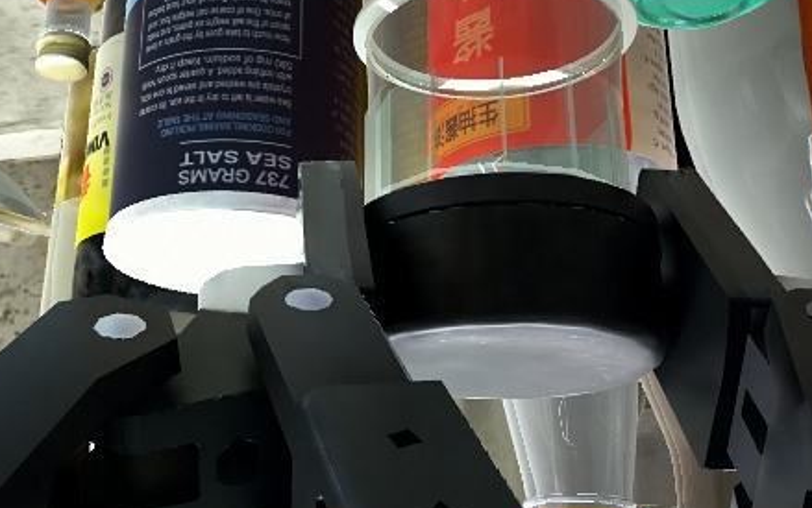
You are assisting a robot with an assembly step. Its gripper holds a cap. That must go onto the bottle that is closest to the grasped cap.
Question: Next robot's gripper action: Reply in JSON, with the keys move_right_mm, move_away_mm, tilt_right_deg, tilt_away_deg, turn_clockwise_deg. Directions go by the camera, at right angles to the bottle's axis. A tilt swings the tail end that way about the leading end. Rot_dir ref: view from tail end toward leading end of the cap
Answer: {"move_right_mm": -0.1, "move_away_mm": 0.1, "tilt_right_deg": -1, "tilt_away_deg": 0, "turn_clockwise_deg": 0}
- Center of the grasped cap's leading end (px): (497, 229)
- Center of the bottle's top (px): (496, 214)
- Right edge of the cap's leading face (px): (657, 223)
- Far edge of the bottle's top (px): (498, 258)
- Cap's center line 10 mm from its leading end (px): (502, 302)
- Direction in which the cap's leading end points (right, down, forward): [0.04, -0.90, 0.44]
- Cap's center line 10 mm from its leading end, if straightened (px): (500, 302)
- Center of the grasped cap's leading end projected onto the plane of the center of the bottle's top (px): (497, 214)
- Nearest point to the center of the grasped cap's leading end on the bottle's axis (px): (497, 229)
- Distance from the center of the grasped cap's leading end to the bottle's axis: 0 mm
